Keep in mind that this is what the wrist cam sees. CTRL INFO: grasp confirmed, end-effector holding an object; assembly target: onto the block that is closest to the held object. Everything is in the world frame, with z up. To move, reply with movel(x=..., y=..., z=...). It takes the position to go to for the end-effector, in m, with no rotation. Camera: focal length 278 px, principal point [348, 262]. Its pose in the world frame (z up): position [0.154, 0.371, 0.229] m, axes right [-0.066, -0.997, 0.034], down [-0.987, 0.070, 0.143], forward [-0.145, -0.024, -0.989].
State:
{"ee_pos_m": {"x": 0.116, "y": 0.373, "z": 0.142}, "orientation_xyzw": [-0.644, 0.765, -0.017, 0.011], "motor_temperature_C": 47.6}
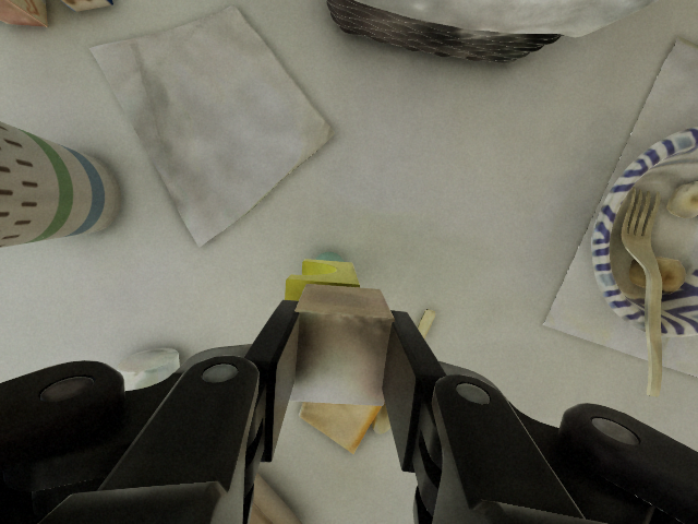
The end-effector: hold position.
movel(x=0.116, y=0.373, z=0.142)
